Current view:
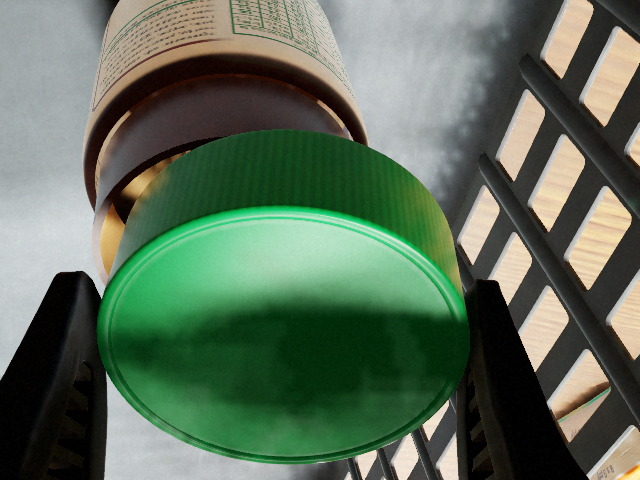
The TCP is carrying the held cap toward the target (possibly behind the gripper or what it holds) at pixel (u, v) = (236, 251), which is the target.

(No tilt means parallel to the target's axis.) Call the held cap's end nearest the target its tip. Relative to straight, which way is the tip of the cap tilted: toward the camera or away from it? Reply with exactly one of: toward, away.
away
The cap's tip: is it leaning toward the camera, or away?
away
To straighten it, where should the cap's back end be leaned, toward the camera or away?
It should be leaned away from the camera.
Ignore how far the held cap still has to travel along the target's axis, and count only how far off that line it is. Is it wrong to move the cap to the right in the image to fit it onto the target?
Yes
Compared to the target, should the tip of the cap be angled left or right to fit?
Left.
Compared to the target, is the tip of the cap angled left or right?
Right.
